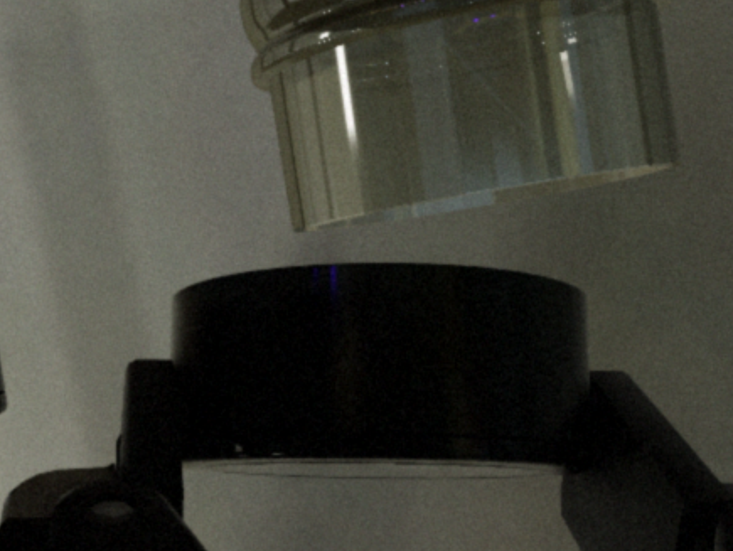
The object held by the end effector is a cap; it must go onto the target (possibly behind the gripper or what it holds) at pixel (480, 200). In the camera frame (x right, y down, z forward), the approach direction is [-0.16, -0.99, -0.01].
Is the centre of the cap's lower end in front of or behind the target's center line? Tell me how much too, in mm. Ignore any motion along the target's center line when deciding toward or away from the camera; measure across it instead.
Hard to tell from this view: somewhere between 12 mm in front and 3 mm behind. A closer look or another angle would help.
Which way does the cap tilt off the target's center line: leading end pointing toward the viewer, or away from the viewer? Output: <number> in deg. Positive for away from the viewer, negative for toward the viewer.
+12
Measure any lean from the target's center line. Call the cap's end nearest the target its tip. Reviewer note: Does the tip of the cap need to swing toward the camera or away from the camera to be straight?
The tip needs to swing 12° toward the camera.
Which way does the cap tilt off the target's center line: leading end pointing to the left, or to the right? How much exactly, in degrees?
8 deg right
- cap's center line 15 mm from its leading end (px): (374, 416)
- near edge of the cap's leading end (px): (363, 261)
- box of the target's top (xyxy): [305, 166, 672, 231]
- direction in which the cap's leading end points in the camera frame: [0.02, -0.99, 0.16]
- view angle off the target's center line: 88 deg
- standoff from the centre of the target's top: 11 mm
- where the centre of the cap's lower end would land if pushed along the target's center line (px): (360, 220)
